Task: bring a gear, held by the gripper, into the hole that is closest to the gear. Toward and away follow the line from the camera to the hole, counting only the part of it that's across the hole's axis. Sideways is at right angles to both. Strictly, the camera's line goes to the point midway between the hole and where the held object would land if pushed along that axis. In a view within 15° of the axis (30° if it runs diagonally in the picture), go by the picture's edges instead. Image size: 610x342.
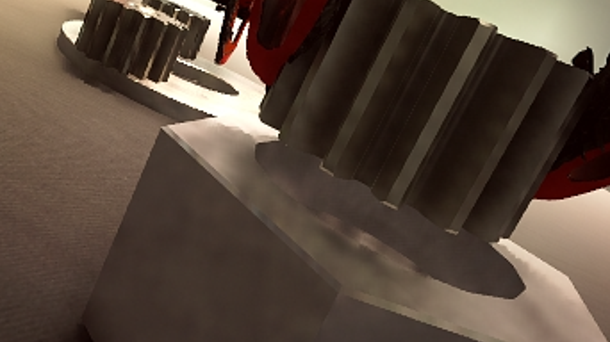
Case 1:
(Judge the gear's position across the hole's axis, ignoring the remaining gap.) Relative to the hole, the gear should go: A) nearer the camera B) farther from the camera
A
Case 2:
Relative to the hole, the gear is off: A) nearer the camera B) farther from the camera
B
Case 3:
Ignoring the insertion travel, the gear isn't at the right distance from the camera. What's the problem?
It's too far from the camera.
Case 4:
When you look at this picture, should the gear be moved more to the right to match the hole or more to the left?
right
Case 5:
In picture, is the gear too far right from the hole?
No
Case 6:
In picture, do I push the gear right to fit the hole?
Yes
